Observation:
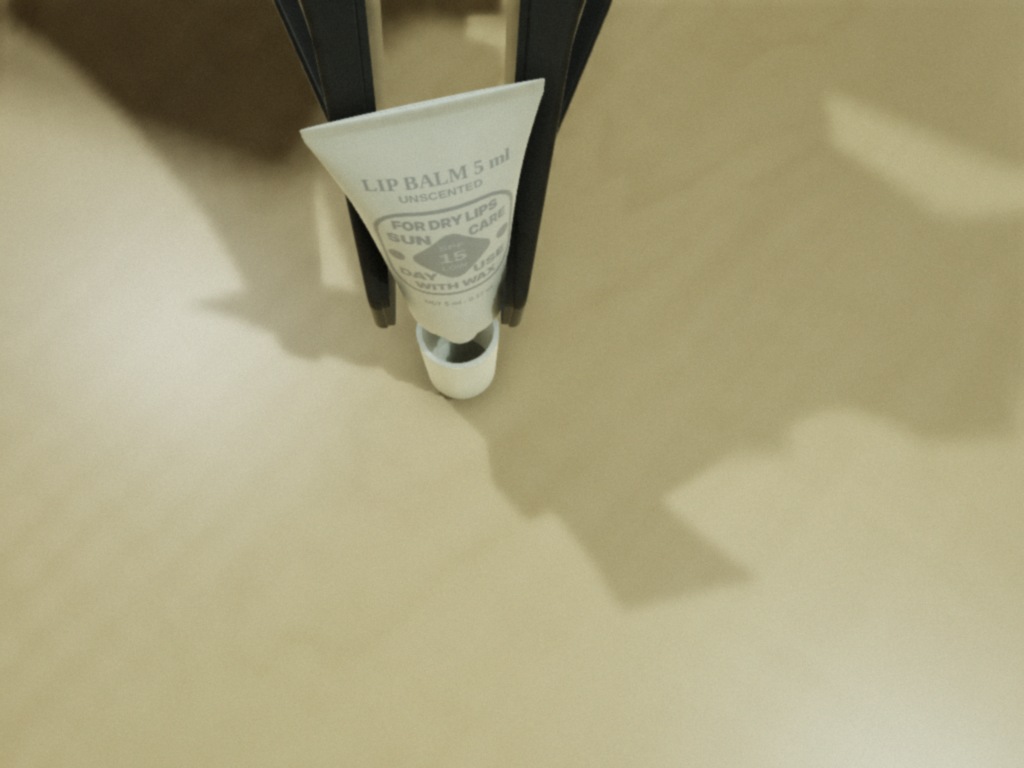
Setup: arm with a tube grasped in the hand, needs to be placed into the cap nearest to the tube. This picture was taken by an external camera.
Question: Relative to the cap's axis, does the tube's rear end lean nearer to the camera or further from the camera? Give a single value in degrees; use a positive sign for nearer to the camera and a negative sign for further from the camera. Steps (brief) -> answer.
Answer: Lower end at [460, 326]
50 mm back along its center line: [437, 178]
If it were straight, that would be at [438, 150]
The difference has a component of 26.2 px nearer to the camera
At about 7.12 px/mm, that's 26.2 / 7.12 = 3.7 mm
Its rear end leans asin(3.7 / 50) = 4° that way, so its lower end points further from the camera
Final answer: 4
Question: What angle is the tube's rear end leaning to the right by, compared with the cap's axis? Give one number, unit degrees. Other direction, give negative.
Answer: -1
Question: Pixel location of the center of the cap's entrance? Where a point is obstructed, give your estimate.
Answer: [457, 329]
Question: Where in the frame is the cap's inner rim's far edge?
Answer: [453, 298]
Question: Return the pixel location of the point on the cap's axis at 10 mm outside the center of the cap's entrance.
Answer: [454, 305]
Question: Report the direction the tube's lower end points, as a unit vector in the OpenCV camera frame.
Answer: [-0.01, 0.28, 0.96]
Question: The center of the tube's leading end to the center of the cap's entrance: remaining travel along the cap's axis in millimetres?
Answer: 0.9 mm
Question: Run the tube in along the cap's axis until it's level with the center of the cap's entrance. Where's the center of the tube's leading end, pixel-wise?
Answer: [460, 328]
